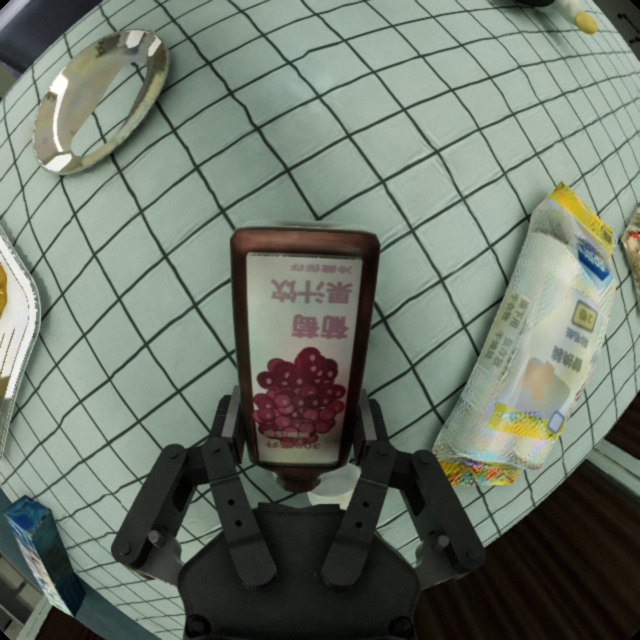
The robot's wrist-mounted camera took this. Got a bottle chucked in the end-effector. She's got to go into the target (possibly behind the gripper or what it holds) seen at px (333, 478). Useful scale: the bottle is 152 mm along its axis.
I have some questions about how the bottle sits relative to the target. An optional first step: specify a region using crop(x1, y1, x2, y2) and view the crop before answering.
crop(190, 320, 400, 530)
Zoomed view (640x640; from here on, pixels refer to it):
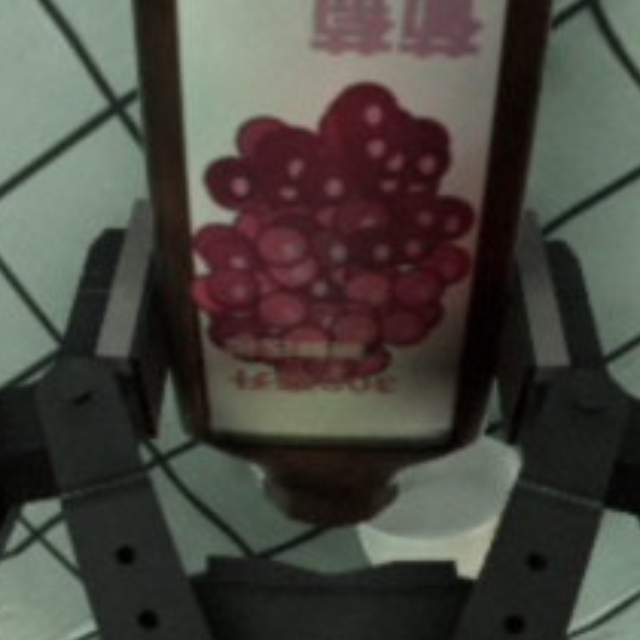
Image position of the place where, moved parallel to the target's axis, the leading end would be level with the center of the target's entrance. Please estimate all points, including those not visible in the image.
(336, 491)
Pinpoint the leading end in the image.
(330, 469)
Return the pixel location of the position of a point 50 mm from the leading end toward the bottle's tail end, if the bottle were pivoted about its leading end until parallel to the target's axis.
(276, 265)
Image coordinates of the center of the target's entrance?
(436, 482)
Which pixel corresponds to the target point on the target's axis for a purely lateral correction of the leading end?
(431, 459)
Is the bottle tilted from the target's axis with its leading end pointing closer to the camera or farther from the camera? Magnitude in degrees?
Farther, 18°
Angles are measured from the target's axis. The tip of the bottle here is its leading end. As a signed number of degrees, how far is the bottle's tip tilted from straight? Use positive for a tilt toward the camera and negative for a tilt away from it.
-18°
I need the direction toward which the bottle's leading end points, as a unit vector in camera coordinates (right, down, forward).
[-0.05, 0.91, 0.41]
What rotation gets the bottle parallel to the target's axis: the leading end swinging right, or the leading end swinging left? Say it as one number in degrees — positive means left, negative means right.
-11
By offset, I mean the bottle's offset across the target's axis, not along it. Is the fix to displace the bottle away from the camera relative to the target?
No
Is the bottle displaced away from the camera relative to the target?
Yes
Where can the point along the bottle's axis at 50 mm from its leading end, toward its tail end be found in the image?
(333, 302)
